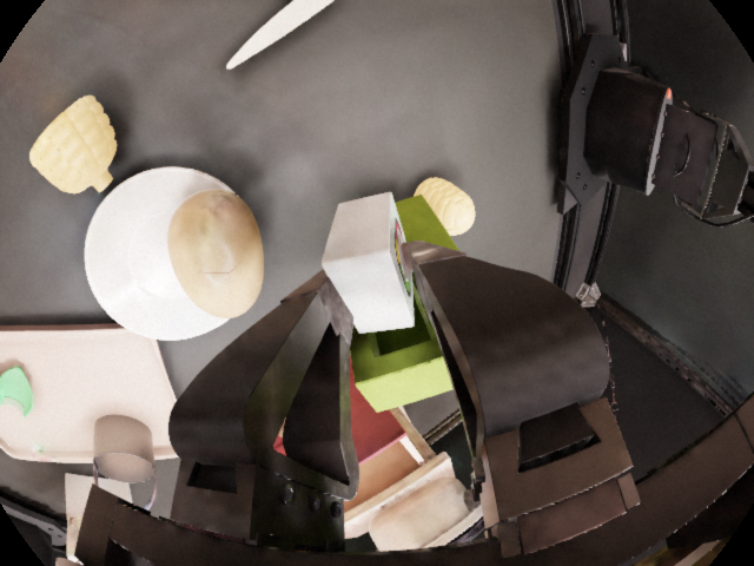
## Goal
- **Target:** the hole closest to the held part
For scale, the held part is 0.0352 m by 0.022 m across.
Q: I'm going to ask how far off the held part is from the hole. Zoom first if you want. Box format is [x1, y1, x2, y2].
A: [250, 200, 460, 410]
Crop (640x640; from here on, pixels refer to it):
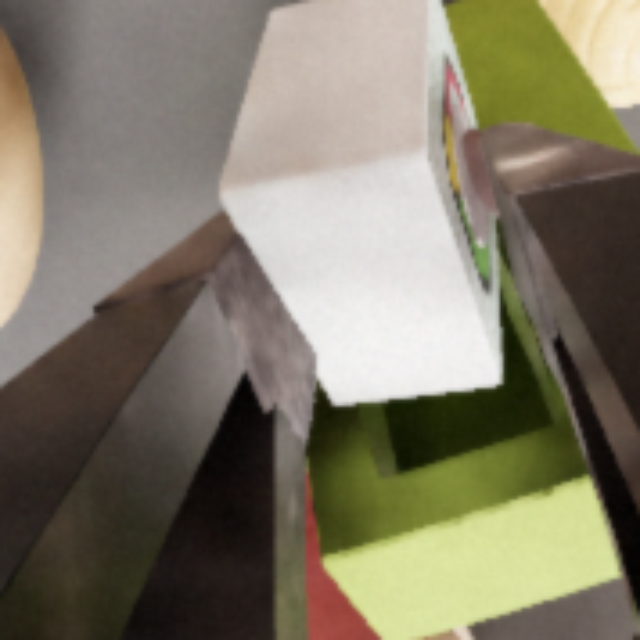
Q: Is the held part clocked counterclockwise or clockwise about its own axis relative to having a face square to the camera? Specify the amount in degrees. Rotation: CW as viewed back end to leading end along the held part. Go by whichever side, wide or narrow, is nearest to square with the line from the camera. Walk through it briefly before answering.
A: Across its leading end, its midline runs from [346, 302] to [499, 279]
Square to the camera, that would run from [347, 319] to [495, 263]
So it's rolled about 17° clockwise
Final answer: clockwise, 17 degrees
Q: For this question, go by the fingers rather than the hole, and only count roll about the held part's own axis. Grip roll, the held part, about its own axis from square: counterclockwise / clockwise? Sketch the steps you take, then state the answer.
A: Across its leading end, its midline runs from [346, 302] to [499, 279]
Square in the fingers, that would run from [346, 309] to [498, 272]
So it's rolled about 7° clockwise
Final answer: clockwise
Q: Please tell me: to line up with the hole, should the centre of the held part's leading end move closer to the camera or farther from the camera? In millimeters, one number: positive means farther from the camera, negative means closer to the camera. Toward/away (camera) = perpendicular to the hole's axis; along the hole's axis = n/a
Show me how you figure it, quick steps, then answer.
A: Leading end at [421, 291], hole at [436, 337]
Gap along the axis ≈ 3.5 mm
Pushed straight in, it lands at [427, 308]
Its miss has a component of 30.6 px farther from the camera
Scale that way ≈ 5.65 px/mm
Offset = 30.6 / 5.65 = 5.4 mm
Final answer: -5.4
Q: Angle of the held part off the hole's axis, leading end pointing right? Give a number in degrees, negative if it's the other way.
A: 1
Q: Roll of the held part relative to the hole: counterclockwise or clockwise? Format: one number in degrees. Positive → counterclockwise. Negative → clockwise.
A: -14
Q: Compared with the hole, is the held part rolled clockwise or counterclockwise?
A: clockwise
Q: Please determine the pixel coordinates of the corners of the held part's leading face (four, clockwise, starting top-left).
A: [356, 213], [495, 189], [503, 390], [334, 411]
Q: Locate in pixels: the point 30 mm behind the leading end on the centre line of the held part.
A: [352, 113]
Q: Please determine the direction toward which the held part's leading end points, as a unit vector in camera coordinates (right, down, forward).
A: [0.28, 0.68, 0.68]
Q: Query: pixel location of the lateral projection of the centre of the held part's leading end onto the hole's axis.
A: [430, 320]
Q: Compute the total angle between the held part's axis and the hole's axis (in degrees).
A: 1 degree
